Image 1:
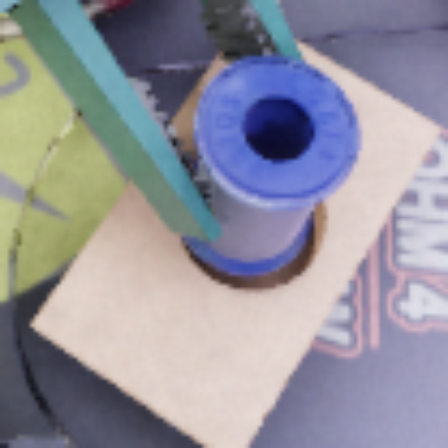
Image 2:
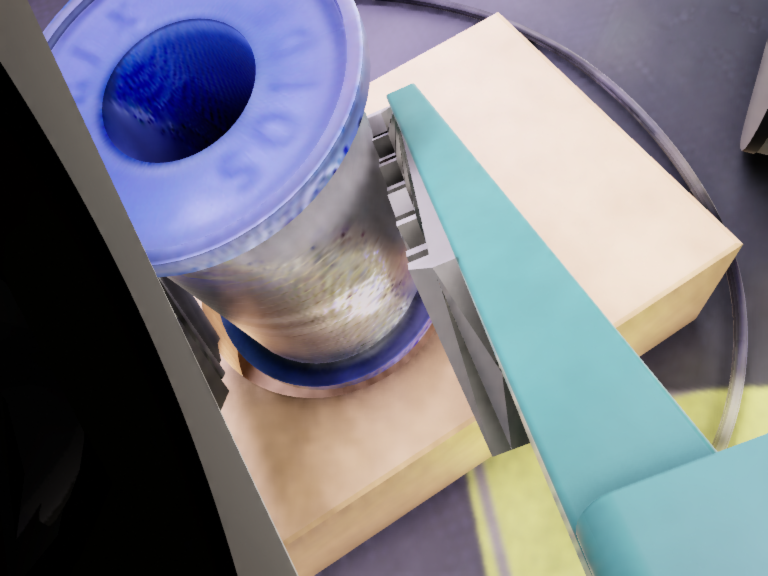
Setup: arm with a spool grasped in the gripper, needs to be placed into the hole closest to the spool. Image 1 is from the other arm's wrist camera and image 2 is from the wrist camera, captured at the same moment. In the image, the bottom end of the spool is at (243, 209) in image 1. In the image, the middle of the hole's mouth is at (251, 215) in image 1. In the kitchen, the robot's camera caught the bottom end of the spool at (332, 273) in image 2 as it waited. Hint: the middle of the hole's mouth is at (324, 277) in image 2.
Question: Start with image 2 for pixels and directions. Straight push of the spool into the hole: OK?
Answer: Not yet. Swing the spool's top 10° to the right and 3° away from the viewer, pivoting on its bottom. Shift the spool 2.3 mm away from the viewer. Then push it straight in.
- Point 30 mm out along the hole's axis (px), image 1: (261, 191)
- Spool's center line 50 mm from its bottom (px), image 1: (278, 134)
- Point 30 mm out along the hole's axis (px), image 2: (287, 174)
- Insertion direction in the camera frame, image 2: [0.10, 0.46, 0.88]
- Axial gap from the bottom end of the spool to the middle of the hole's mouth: 4.4 mm
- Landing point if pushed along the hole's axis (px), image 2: (336, 285)
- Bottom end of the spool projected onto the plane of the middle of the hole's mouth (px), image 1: (242, 213)
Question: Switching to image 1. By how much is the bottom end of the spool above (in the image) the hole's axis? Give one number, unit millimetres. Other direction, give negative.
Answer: +0.7
